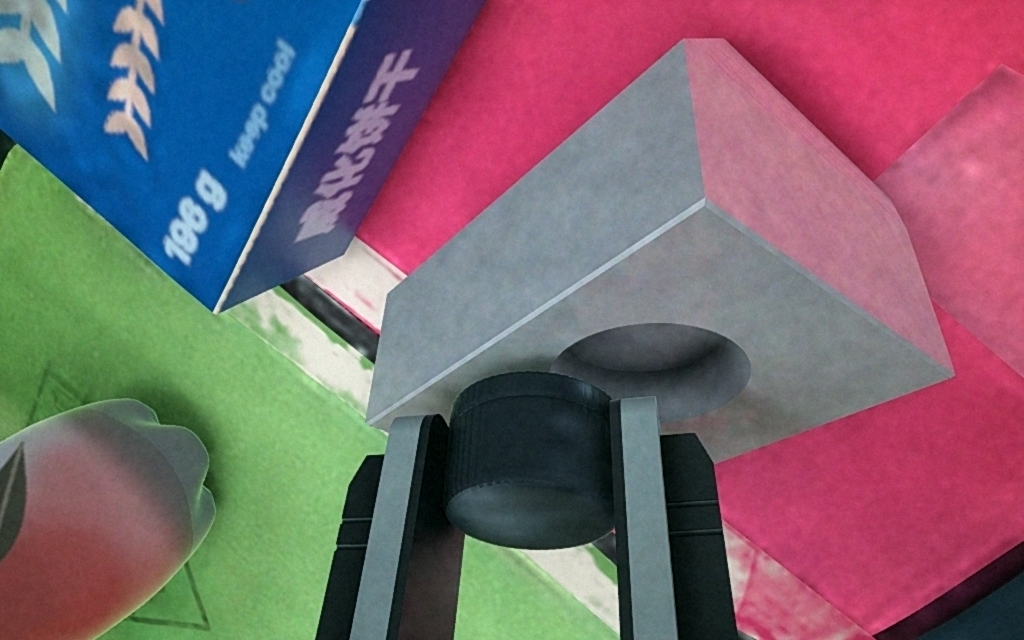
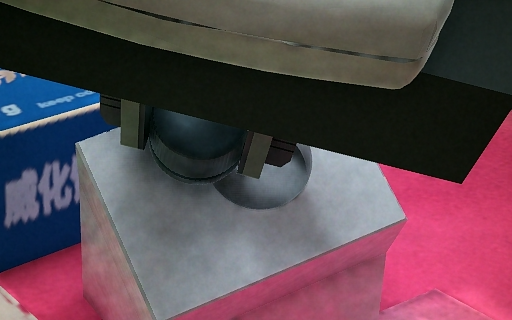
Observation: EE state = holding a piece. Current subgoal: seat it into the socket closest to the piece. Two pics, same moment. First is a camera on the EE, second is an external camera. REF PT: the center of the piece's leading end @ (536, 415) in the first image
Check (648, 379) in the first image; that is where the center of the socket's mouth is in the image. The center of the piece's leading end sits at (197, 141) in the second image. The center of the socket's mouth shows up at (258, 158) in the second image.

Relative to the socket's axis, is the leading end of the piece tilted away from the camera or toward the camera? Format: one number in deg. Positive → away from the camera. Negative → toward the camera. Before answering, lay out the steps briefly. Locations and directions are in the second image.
If it were straight, the piece would be seen about 24° from end-on
It's seen about 27° from end-on
Its tail end leans 27 - 24 = 3° away from the camera, so its leading end points toward the camera
Final answer: -3
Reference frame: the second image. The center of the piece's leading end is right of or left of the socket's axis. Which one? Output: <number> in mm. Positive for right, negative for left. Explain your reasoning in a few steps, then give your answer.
Leading end at (197, 141), socket at (258, 158)
Gap along the axis ≈ 4.4 mm
Pushed straight in, it lands at (196, 147)
Its miss has a component of 63.4 px left
Scale that way ≈ 3.37 px/mm
Offset = 63.4 / 3.37 = 18.8 mm
Final answer: -18.8
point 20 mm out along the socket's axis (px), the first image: (656, 497)
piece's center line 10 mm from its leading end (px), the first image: (534, 470)
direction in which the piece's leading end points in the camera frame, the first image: [0.05, -0.79, 0.61]
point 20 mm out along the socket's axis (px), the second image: (266, 130)
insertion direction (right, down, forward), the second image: [-0.10, 0.39, 0.92]
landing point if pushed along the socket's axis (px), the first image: (537, 392)
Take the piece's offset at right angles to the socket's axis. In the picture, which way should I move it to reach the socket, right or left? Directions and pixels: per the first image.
right
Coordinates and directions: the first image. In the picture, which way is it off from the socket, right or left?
left
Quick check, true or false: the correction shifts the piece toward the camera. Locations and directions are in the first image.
True
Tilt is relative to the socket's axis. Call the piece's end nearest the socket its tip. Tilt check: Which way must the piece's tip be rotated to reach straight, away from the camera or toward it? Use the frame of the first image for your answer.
The tip must be rotated 3° toward the camera.
